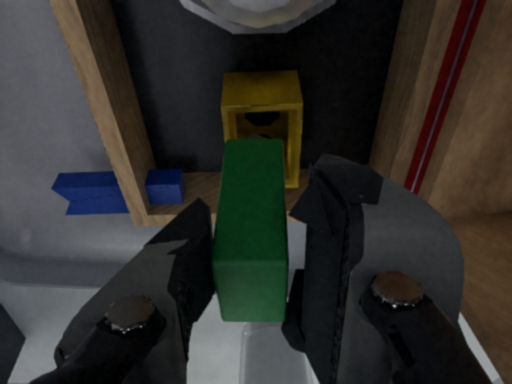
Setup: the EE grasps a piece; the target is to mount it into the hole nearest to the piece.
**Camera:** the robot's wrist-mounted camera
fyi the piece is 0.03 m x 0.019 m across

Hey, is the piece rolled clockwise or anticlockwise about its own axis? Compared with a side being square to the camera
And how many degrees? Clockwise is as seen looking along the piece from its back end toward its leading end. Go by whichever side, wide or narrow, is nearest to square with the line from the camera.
Anticlockwise, 3°
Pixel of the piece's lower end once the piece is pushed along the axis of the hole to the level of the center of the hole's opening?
(255, 155)
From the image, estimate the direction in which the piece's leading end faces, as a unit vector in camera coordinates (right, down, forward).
[0.02, -0.70, 0.71]
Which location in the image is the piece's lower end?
(255, 157)
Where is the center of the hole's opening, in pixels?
(263, 151)
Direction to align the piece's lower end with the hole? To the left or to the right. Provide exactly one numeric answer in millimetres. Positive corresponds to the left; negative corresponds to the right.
-2.8
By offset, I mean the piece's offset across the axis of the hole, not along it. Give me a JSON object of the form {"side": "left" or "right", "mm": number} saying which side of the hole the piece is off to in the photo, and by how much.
{"side": "left", "mm": 2.8}
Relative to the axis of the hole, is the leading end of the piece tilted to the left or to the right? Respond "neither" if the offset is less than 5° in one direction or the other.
neither
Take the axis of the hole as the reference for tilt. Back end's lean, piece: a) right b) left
b
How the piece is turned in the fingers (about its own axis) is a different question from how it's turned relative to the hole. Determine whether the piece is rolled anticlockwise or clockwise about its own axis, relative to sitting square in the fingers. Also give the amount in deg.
0°
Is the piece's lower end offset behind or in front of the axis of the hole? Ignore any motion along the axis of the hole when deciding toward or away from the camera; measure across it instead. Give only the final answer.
Behind
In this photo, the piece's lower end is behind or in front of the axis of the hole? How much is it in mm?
Behind, 2.1 mm
